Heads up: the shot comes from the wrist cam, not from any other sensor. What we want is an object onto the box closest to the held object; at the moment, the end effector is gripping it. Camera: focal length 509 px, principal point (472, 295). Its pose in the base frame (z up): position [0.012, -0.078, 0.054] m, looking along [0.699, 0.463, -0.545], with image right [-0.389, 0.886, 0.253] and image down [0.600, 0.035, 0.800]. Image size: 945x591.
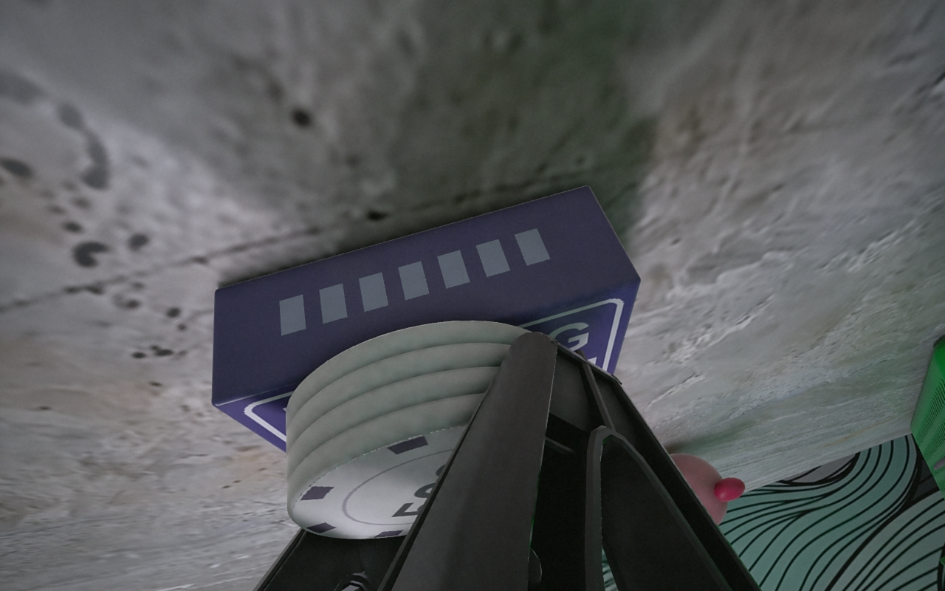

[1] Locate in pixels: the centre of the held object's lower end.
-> (429, 399)
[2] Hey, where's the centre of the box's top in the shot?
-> (470, 441)
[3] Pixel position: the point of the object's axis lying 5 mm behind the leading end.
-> (435, 430)
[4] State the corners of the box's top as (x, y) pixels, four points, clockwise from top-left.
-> (207, 405), (646, 279), (591, 457), (385, 520)
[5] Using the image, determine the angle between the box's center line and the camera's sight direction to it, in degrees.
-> 72
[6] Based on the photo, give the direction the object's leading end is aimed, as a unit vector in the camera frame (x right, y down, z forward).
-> [-0.23, -0.77, 0.59]
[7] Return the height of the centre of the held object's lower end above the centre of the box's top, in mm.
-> 3.1
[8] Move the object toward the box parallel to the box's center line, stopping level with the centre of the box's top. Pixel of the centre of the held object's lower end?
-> (425, 381)
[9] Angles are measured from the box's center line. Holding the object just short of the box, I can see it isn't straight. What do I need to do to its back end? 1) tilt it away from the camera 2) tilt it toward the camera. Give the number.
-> 1
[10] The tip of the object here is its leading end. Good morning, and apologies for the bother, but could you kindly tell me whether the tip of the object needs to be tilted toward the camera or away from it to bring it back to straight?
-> Toward
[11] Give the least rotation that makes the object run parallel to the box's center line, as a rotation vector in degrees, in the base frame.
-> [-2, 2, 0]
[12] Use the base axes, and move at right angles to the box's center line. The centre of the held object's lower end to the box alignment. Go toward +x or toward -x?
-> +x
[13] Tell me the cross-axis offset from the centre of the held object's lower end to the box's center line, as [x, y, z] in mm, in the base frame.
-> [27.7, 19.8, 0.0]
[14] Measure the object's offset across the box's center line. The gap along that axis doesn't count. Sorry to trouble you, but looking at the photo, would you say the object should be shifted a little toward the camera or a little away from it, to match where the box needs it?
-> away
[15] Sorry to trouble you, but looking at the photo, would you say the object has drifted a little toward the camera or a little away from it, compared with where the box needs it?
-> toward
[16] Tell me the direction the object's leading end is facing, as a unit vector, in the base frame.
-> [0.04, 0.04, -1.00]
